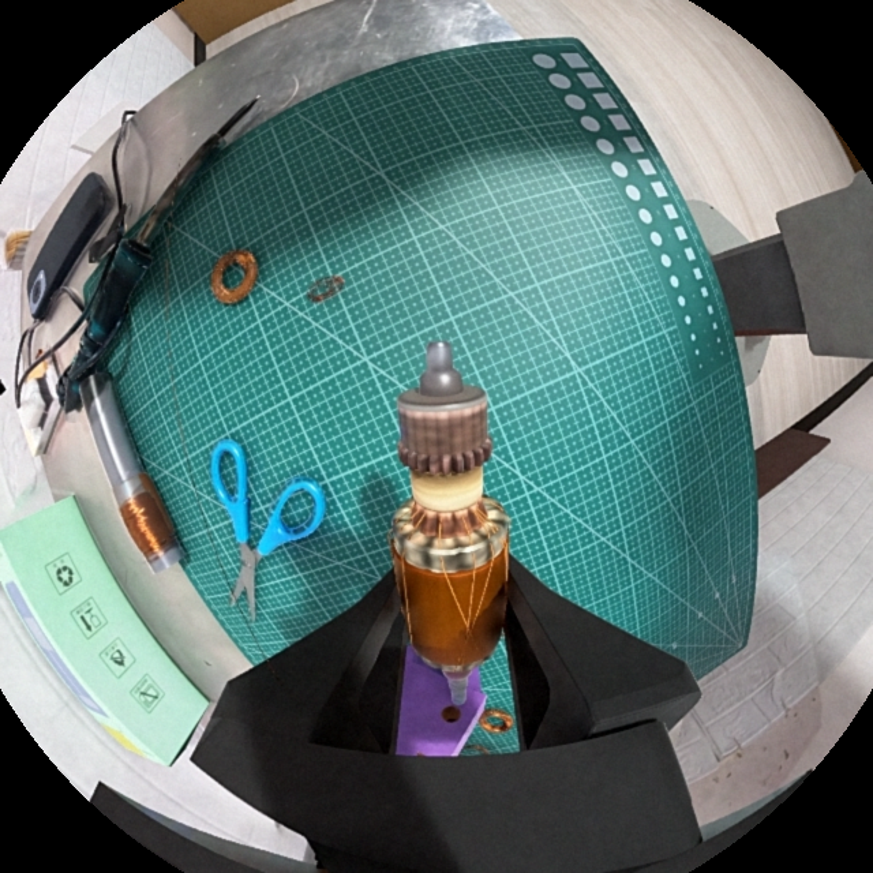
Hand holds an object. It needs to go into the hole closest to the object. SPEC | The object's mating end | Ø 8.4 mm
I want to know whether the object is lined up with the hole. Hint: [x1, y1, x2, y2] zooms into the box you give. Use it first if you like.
[380, 640, 520, 780]
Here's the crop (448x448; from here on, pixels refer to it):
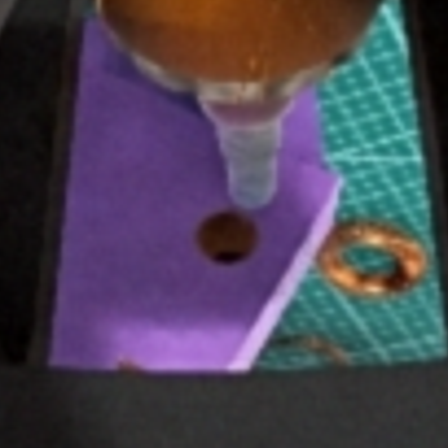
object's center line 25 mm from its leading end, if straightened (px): (252, 136)
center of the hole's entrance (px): (227, 237)
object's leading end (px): (252, 192)
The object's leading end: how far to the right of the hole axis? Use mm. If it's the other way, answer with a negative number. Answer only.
+4.1
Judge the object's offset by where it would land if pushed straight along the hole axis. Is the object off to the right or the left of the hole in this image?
The right
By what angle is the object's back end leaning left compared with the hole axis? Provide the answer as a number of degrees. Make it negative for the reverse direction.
+1
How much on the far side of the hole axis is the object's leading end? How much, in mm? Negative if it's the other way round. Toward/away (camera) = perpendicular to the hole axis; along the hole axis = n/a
+0.5
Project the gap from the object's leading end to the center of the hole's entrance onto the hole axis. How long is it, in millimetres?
Can't tell exactly at this size: probably 9 to 30 mm. A closer look would settle it.
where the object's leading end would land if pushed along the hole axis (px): (252, 233)
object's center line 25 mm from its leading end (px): (248, 115)
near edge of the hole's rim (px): (228, 262)
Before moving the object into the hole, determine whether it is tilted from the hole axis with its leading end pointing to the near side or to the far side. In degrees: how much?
8° to the near side
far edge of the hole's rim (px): (226, 212)
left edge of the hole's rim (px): (197, 238)
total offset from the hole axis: 4.1 mm
